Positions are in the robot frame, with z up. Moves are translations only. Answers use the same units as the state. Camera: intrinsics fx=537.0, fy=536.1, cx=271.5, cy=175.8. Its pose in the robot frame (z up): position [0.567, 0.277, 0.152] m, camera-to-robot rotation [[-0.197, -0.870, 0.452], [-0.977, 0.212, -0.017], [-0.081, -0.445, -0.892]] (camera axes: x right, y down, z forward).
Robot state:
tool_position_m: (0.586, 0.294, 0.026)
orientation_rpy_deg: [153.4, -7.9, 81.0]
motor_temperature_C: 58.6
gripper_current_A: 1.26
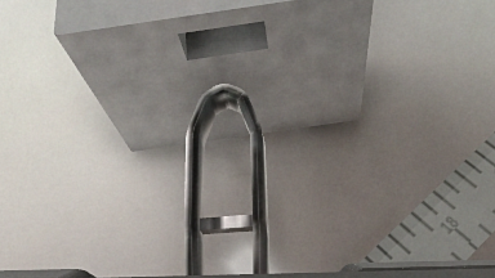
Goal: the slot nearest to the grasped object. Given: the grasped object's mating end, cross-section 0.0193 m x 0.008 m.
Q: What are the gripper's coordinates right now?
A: (0.586, 0.294, 0.026)
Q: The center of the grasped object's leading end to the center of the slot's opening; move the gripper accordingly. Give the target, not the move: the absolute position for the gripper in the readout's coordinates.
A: (0.592, 0.292, 0.038)
